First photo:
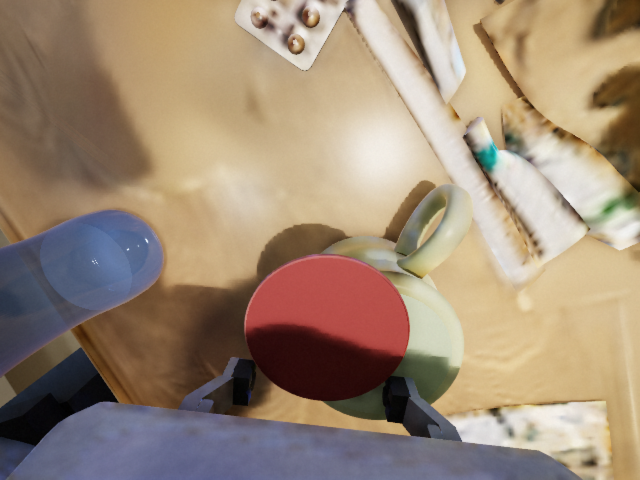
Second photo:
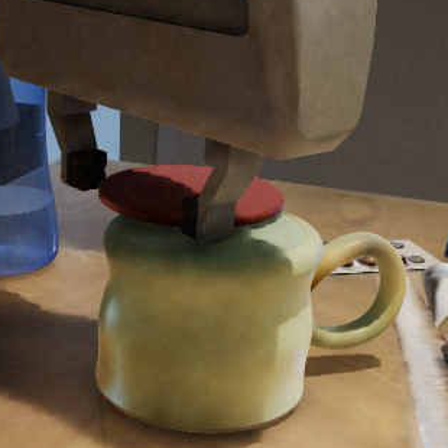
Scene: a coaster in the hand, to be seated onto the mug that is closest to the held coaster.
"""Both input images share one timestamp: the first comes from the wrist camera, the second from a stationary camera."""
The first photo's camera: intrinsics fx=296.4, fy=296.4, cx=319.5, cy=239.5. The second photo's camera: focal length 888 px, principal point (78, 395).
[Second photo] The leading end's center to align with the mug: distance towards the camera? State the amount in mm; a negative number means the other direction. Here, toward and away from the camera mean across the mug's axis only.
33.3
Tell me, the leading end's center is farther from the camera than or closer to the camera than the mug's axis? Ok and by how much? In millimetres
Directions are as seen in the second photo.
33.3 mm farther
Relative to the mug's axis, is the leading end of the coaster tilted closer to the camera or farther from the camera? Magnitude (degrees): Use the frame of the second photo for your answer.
1° farther
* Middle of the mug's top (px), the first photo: (378, 356)
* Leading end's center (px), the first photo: (326, 330)
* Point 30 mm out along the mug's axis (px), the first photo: (387, 397)
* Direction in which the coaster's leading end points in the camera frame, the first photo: [0.03, -0.27, 0.96]
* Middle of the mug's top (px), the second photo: (212, 227)
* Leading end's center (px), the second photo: (190, 197)
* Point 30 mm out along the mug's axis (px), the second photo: (218, 161)
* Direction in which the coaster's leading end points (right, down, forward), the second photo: [-0.02, 0.87, 0.50]
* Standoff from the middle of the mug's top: 3.3 mm
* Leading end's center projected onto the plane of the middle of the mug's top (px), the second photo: (189, 204)
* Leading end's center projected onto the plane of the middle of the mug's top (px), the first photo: (326, 326)
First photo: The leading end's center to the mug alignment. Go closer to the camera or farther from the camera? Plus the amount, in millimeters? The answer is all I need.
21.7 mm farther
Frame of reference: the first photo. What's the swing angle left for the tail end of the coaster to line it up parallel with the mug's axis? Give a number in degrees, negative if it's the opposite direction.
1
